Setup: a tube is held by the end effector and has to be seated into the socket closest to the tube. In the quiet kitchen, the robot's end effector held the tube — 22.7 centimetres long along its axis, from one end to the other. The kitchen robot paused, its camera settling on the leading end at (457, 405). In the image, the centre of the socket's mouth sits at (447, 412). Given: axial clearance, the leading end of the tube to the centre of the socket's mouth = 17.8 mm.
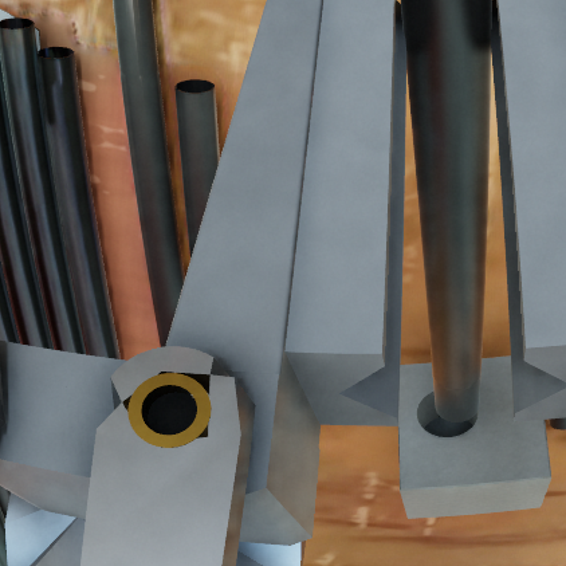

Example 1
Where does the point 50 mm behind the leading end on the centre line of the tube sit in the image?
(456, 339)
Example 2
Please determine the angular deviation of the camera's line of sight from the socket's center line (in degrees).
18°
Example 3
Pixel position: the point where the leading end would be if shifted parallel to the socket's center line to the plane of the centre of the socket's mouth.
(457, 424)
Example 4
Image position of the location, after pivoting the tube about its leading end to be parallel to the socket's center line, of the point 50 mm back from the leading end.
(455, 337)
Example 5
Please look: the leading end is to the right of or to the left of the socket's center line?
Right
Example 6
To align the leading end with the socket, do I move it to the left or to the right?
Left
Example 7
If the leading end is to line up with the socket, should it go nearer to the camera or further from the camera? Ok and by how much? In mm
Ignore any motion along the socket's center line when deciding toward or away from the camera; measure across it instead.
Further, 3.9 mm
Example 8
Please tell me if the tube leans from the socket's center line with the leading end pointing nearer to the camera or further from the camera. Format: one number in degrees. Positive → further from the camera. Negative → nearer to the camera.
1
